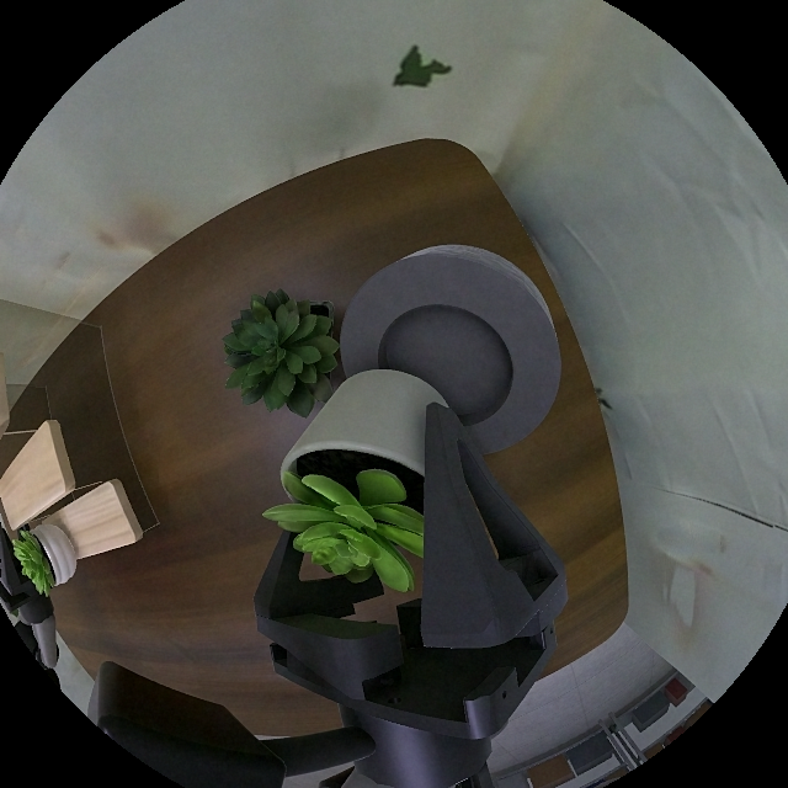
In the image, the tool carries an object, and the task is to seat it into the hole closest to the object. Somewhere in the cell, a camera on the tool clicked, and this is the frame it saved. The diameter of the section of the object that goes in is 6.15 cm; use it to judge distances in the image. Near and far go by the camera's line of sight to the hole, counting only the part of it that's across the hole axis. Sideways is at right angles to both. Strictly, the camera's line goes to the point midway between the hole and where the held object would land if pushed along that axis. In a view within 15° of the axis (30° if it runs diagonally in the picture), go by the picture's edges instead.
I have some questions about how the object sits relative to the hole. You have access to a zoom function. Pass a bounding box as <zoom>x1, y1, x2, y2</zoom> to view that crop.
<zoom>200, 150, 660, 610</zoom>
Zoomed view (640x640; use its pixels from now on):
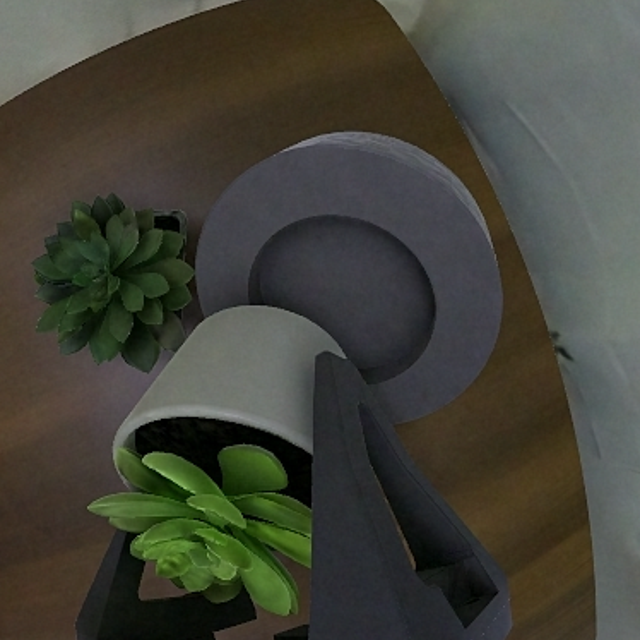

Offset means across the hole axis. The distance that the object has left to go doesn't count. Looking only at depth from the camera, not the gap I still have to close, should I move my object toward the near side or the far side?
Toward the near side.

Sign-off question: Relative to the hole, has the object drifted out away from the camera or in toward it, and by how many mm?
Out away from the camera, 33 mm
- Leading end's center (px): (266, 373)
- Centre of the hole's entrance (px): (337, 309)
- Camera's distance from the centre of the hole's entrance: 13.6 cm
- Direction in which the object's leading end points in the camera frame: [0.19, -0.61, 0.77]
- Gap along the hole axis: 8 mm
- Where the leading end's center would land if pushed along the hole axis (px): (274, 360)
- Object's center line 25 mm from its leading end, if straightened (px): (237, 421)
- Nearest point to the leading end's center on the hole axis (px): (332, 321)
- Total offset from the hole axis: 34 mm
